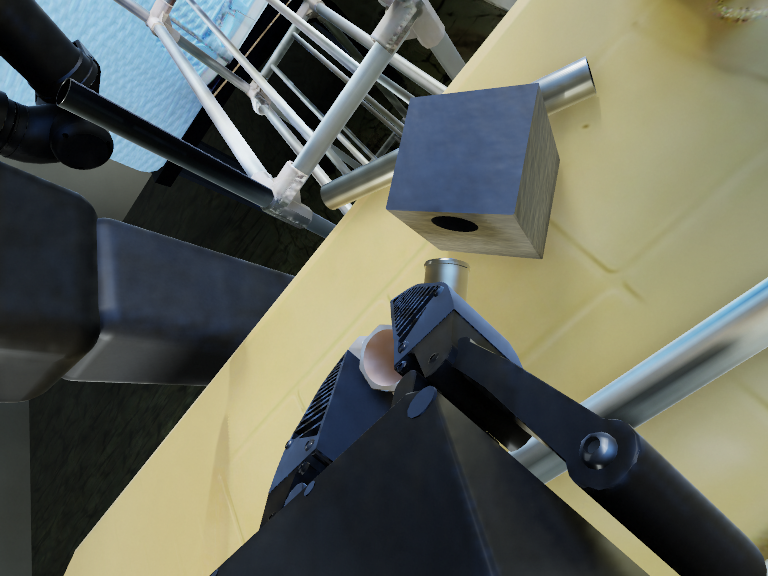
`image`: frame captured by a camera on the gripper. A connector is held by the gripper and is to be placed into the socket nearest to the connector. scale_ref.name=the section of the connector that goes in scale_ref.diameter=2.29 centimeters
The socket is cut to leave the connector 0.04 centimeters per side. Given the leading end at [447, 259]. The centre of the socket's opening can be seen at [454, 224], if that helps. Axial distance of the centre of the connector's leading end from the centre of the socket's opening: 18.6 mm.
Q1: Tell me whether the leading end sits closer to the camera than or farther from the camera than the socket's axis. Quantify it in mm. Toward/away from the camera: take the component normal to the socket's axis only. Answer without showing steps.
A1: Closer, 1 mm
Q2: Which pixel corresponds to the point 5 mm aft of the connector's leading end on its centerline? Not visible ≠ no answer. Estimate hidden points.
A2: [447, 269]
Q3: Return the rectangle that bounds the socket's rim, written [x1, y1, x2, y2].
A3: [431, 216, 478, 231]
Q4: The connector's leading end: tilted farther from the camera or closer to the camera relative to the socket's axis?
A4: Farther
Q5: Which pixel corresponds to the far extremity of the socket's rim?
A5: [453, 230]
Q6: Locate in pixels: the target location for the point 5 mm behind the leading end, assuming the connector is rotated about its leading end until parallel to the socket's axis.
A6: [445, 269]
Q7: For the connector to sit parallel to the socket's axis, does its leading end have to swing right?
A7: Yes
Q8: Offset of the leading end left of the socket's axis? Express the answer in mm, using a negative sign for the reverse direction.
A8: 0
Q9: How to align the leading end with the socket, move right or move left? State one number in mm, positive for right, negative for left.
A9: 0
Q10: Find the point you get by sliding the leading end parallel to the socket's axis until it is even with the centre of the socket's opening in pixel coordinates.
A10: [455, 224]
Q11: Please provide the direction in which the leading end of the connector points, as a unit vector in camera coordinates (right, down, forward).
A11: [0.11, -0.97, 0.21]
